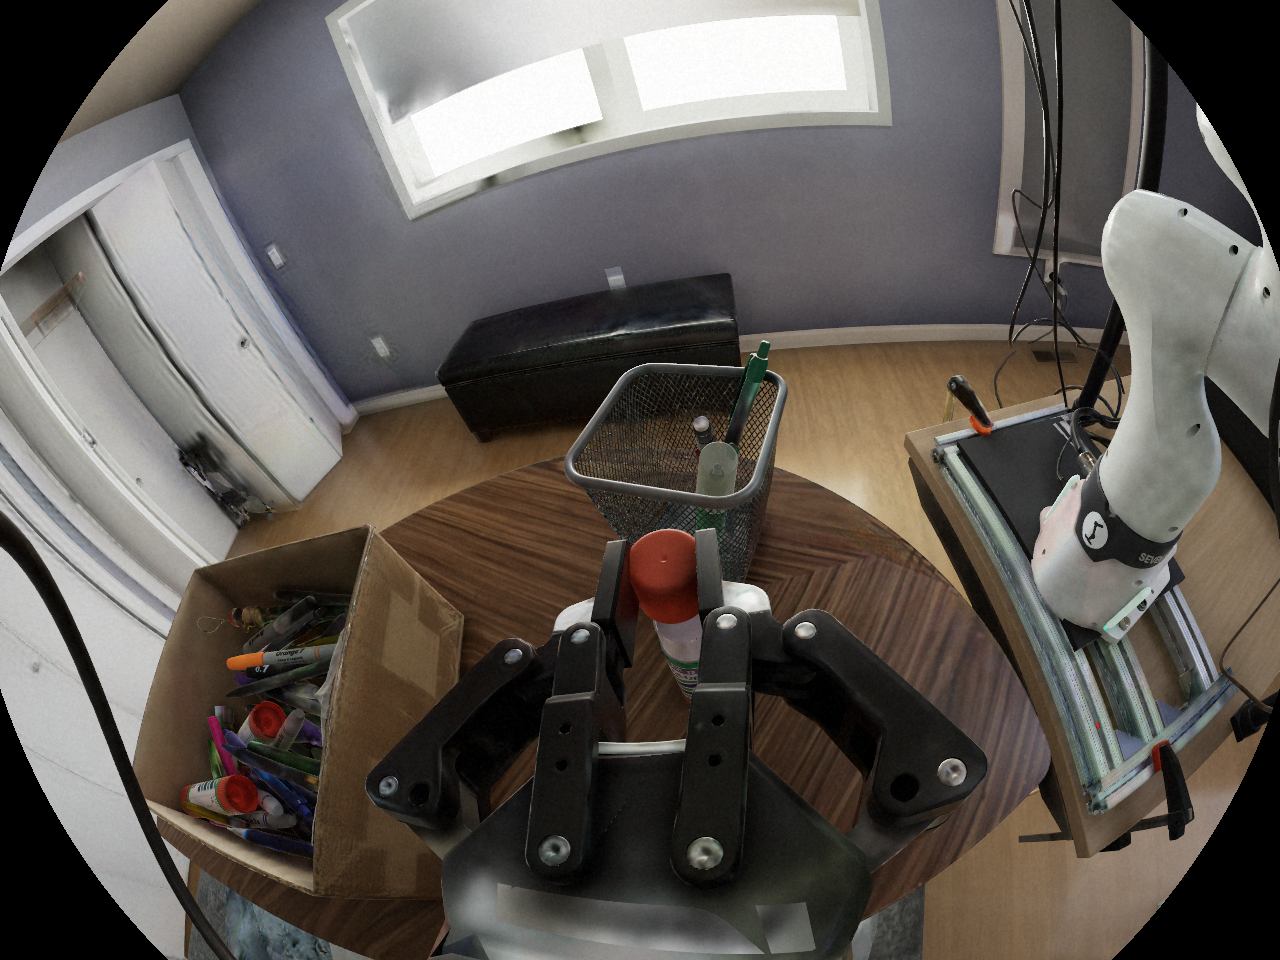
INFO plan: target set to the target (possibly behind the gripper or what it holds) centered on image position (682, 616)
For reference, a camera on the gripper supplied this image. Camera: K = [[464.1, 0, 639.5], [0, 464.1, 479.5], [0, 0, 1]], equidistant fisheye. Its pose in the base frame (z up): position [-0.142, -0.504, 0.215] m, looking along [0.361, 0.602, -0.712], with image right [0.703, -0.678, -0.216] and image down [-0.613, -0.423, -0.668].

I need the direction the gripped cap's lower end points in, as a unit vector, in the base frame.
[-0.01, -0.01, -1.00]
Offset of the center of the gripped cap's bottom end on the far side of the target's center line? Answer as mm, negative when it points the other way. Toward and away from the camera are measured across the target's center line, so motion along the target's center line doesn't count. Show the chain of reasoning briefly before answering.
Lower end at (673, 591), target at (682, 616)
Gap along the axis ≈ 15.3 mm
Pushed straight on, it lands at (680, 610)
Its miss has a component of 6.5 px further from the camera
Scale that way ≈ 2.29 px/mm
Offset = 6.5 / 2.29 = 2.8 mm
Answer: 2.8
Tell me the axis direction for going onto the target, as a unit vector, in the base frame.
[0.00, 0.00, -1.00]
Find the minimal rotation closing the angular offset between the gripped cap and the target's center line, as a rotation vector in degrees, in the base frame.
[0, -1, 0]
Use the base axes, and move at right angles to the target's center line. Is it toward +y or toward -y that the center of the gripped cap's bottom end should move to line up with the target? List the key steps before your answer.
Move to the right ≈ 0.2 mm, along [0.86, -0.51, 0.00]
Move further from the camera ≈ -2.9 mm, along [0.51, 0.86, 0.00]
y: 0.2 × -0.51 + -2.9 × 0.86 = -2.6 mm
Answer: -y
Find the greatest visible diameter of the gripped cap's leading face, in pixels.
73
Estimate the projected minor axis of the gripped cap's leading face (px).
62
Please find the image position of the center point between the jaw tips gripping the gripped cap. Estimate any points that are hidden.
(666, 557)
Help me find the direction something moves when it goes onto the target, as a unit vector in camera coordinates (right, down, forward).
[0.22, 0.67, 0.71]
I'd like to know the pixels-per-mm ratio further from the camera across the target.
2.3
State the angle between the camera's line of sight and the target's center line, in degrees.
27
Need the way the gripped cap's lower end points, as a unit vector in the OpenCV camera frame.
[0.21, 0.68, 0.70]
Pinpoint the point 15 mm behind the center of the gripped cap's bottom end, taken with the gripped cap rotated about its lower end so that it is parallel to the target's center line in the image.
(666, 570)
